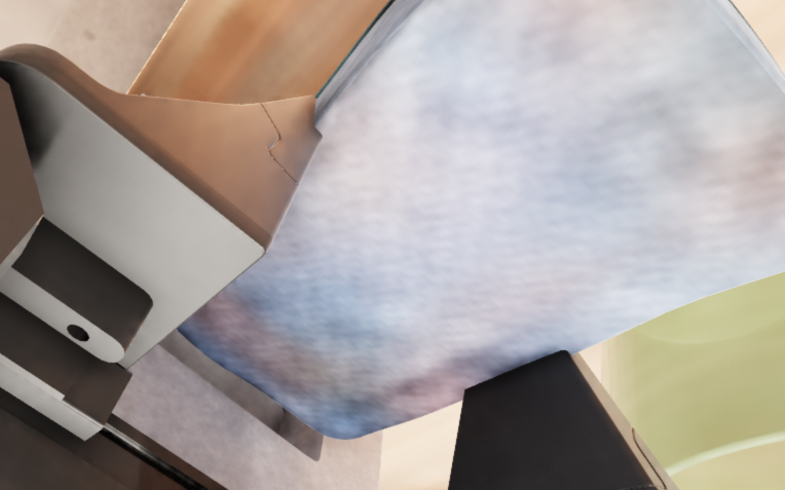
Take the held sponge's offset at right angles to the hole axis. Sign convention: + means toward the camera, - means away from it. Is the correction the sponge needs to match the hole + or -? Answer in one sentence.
The correction is +.
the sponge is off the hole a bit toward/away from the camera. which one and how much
away, 4.3 mm
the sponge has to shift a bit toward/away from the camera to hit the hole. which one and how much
toward, 4.3 mm
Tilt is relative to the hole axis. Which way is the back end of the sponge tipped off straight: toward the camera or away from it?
The back end is tipped toward the camera.
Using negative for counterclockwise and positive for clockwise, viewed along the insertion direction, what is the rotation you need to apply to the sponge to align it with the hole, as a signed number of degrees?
-2°
